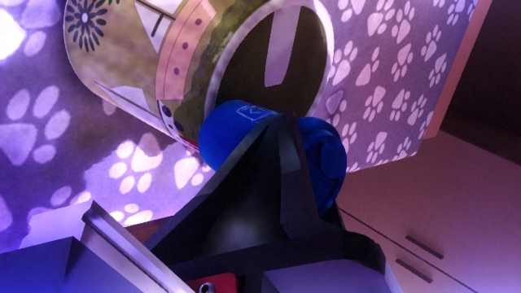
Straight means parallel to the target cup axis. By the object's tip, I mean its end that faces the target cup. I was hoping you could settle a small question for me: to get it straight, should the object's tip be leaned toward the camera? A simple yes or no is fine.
Yes
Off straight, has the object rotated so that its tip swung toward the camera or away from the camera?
Away from the camera
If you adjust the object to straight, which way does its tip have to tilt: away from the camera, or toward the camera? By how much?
Toward the camera, 8 degrees
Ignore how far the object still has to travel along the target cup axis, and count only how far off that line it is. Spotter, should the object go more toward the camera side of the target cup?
No
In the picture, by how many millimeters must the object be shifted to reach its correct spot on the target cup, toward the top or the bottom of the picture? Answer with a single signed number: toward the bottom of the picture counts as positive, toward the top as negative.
-25.1 mm
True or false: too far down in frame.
True
